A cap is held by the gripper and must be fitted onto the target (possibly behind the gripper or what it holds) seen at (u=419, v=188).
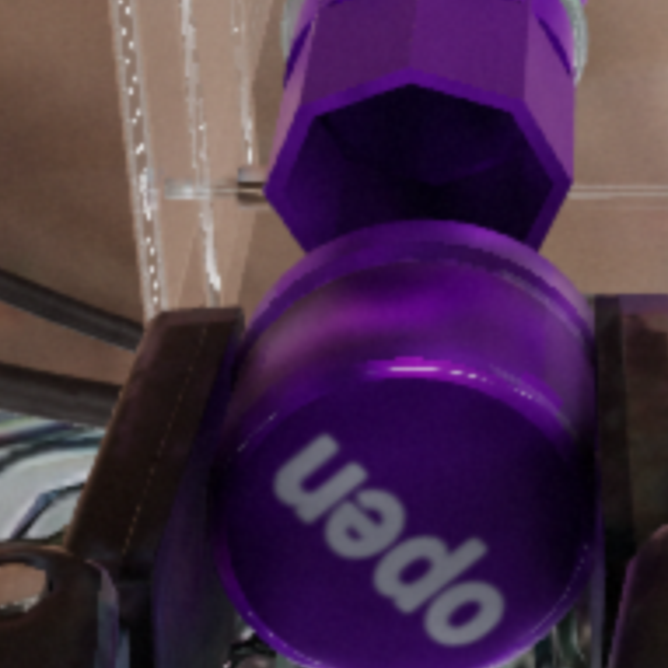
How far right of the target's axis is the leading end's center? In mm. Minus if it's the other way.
2.0
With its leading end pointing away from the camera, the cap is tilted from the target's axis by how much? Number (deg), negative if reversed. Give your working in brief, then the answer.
Leading end at (423, 389)
10 mm back along its center line: (413, 467)
If it were straight, that would be at (412, 495)
The difference has a component of 23.8 px towards the camera
At about 9.4 px/mm, that's 23.8 / 9.4 = 2.5 mm
Its tail end leans asin(2.5 / 10) = 14° that way, so its leading end points away from the camera
=> 14
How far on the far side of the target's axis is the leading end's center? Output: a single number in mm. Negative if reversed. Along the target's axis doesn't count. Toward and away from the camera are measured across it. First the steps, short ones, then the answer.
Leading end at (423, 389), target at (419, 188)
Gap along the axis ≈ 9.1 mm
Pushed straight on, it lands at (432, 301)
Its miss has a component of 112.2 px away from the camera
Scale that way ≈ 9.28 px/mm
Offset = 112.2 / 9.28 = 12.1 mm
=> 12.1
